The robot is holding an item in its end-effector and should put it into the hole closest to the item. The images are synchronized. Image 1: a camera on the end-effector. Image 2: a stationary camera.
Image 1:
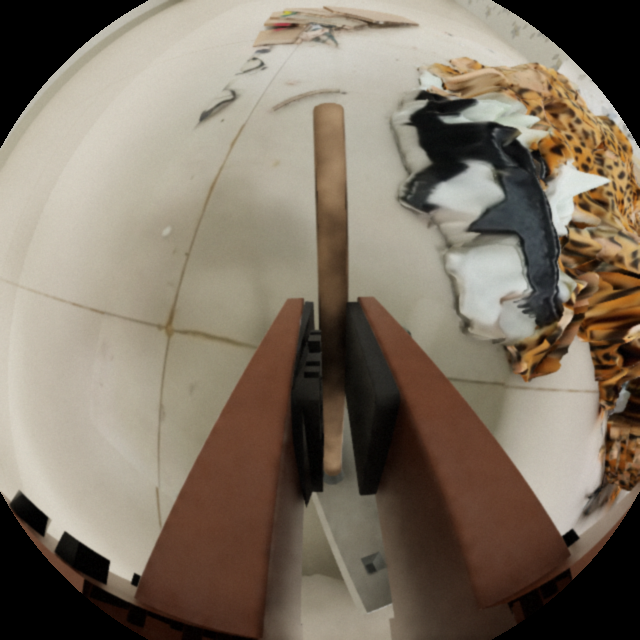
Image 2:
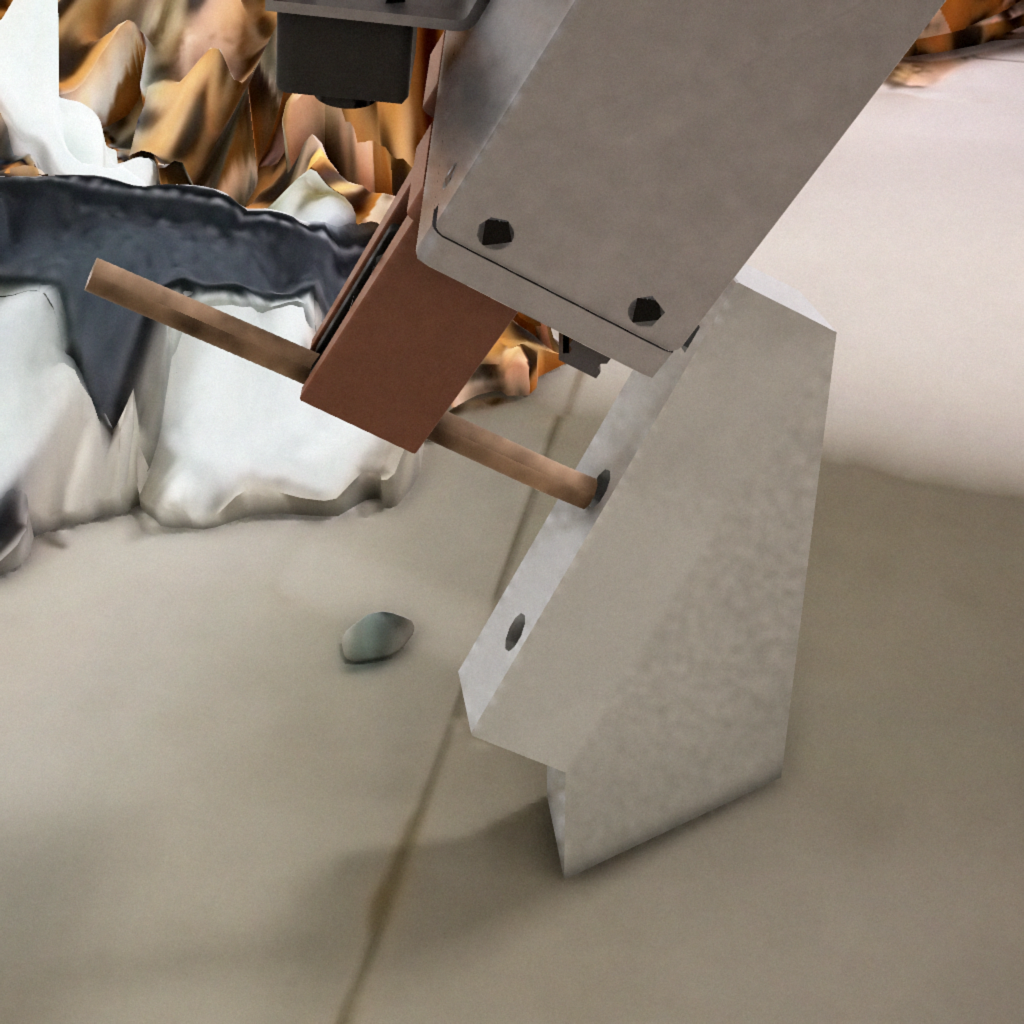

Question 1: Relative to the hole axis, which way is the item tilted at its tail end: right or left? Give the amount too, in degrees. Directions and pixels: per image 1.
1 deg right

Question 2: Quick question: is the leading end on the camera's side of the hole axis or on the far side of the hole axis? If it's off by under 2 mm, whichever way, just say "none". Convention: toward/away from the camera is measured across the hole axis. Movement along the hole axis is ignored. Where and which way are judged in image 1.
far side

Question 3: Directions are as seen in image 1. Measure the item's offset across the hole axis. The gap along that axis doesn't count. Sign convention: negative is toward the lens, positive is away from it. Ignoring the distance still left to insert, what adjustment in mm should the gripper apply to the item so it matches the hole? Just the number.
-2.6

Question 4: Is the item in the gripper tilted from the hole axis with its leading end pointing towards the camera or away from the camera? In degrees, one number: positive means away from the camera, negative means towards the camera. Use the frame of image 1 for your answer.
-1
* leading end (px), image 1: [332, 468]
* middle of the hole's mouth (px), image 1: [332, 475]
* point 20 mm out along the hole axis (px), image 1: [331, 444]
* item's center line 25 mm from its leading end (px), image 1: [332, 425]
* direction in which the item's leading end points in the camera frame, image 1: [0.03, 0.93, 0.36]
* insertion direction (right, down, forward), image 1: [0.05, 0.93, 0.38]
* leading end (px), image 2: [589, 494]
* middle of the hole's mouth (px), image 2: [599, 488]
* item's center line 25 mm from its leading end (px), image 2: [488, 449]
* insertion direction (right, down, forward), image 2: [0.87, 0.38, 0.30]
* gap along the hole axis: 0.10 cm
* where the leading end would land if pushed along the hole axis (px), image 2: [593, 495]
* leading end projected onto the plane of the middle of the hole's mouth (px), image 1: [332, 469]

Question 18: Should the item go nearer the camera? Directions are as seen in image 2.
Yes

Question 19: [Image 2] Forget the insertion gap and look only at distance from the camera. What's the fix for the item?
Move it toward the camera.

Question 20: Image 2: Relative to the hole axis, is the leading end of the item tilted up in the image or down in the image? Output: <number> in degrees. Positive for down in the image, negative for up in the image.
-1

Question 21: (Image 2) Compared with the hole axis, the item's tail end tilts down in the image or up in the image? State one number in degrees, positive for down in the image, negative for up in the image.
1
